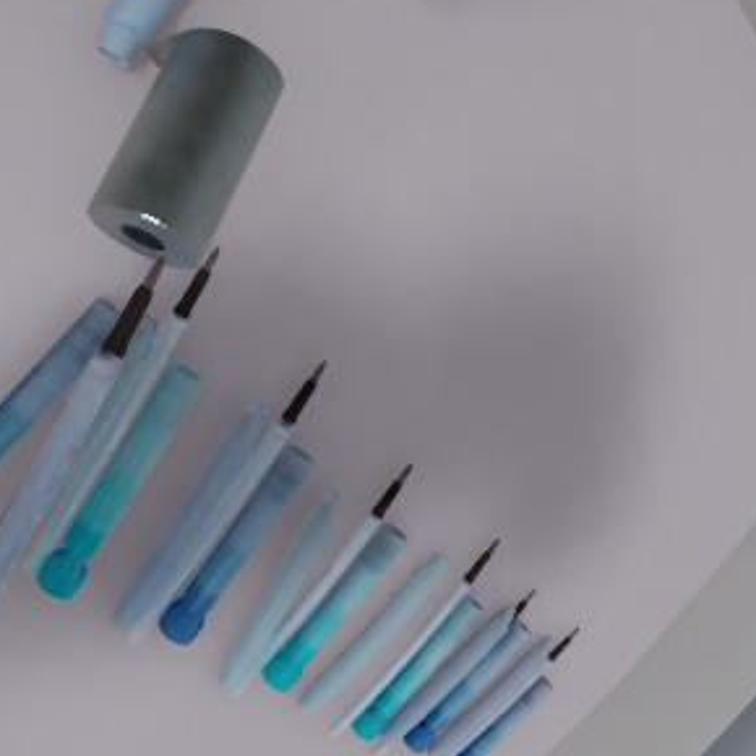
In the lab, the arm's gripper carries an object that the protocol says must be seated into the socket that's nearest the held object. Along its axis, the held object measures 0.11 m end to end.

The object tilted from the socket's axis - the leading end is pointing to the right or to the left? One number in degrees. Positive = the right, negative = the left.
1
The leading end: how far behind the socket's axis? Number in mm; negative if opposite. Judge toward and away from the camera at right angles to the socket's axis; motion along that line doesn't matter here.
-1.0
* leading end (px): (163, 256)
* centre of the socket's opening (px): (142, 237)
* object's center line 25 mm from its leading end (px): (100, 374)
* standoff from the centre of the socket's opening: 1.7 mm
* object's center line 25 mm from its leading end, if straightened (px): (102, 376)
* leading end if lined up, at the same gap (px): (138, 245)
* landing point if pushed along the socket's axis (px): (167, 248)
